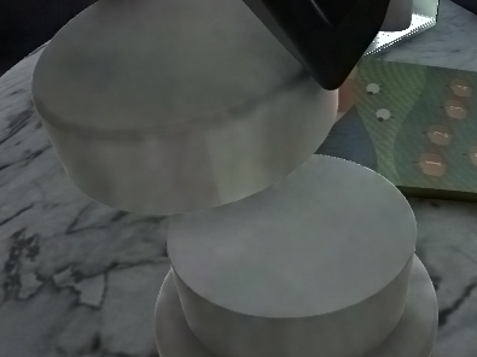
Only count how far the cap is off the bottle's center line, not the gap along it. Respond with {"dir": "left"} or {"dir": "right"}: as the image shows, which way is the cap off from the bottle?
{"dir": "left"}

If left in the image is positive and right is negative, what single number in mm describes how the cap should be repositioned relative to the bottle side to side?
-13.5 mm

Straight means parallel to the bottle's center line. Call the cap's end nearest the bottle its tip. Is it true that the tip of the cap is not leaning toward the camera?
Yes

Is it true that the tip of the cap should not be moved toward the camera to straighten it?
No

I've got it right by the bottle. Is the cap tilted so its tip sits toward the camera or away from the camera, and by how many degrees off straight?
Tip away from the camera, 11.3°

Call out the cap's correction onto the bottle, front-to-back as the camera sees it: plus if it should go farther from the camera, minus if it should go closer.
-14.2 mm

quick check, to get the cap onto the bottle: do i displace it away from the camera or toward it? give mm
toward the camera, 14.2 mm

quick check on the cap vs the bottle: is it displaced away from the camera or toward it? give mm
away from the camera, 14.2 mm

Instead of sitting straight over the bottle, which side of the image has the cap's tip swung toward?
Right

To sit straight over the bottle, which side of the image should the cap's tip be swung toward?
Left

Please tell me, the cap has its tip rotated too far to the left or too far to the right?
Too far to the right.
